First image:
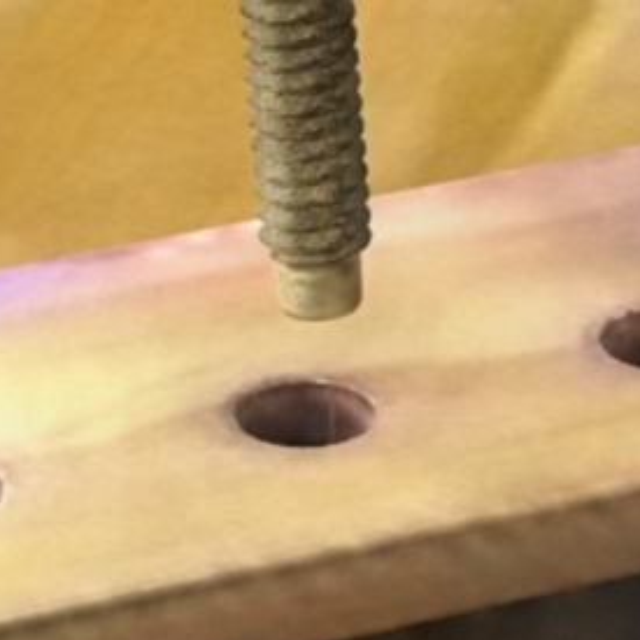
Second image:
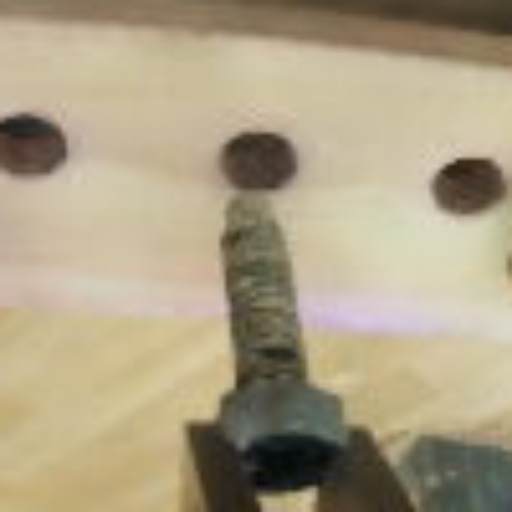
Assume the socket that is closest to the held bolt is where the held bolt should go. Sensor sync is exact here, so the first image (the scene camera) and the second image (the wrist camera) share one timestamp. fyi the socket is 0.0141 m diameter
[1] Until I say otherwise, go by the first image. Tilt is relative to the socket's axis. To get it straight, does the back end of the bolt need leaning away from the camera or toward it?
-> Toward the camera
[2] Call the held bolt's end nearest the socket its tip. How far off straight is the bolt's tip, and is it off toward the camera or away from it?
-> 3°, toward the camera
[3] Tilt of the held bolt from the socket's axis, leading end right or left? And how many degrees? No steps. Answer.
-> 4 deg right
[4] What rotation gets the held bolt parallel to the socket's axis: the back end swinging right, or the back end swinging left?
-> right
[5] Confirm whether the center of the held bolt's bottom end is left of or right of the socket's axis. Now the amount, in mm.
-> 1.7 mm right
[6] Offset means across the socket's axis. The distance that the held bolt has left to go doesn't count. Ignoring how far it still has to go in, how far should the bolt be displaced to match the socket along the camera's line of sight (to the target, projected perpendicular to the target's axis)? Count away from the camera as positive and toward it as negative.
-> -1.5 mm
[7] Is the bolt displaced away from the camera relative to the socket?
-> Yes
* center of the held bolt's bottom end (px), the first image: (321, 307)
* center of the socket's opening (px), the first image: (305, 412)
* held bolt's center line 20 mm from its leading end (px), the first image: (307, 123)
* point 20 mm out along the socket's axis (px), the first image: (303, 235)
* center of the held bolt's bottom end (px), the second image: (249, 207)
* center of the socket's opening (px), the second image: (256, 162)
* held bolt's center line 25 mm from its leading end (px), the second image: (264, 323)
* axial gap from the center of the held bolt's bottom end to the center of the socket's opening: 11.2 mm
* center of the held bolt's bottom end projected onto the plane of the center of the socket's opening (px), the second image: (244, 165)
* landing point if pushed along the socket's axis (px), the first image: (322, 405)
